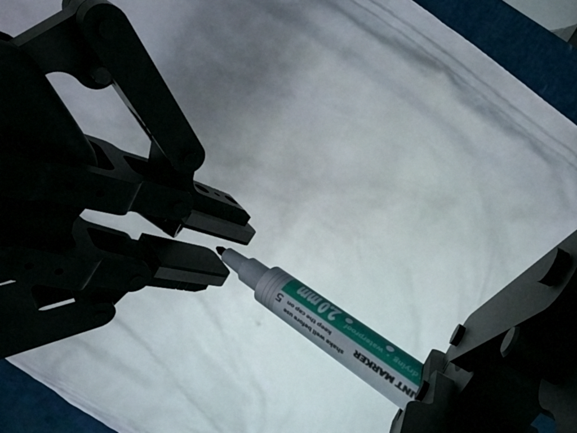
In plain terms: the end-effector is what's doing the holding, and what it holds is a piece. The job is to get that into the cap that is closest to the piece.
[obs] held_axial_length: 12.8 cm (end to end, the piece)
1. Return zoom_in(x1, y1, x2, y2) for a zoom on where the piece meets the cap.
zoom_in(130, 190, 260, 320)
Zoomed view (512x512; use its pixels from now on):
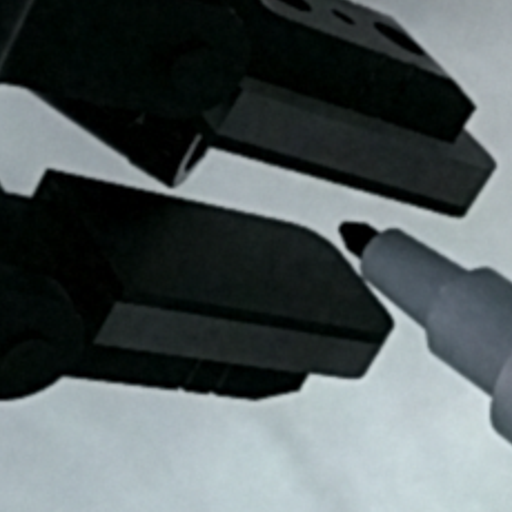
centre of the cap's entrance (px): (213,128)
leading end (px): (342,226)
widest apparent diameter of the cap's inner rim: 104 px
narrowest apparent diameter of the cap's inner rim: 14 px
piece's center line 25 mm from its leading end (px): (500,337)
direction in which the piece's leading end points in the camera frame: [-0.75, -0.44, 0.50]
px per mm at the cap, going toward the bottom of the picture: 9.0
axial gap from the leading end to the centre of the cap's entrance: 18.1 mm
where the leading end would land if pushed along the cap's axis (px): (205,141)

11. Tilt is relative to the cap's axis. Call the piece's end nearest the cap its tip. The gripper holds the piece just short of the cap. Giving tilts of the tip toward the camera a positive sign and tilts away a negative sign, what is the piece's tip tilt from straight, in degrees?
-33°

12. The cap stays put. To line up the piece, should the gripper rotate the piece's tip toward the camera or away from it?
Rotate the tip 33° toward the camera.

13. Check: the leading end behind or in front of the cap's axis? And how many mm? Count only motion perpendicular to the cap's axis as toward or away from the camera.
0.0 mm
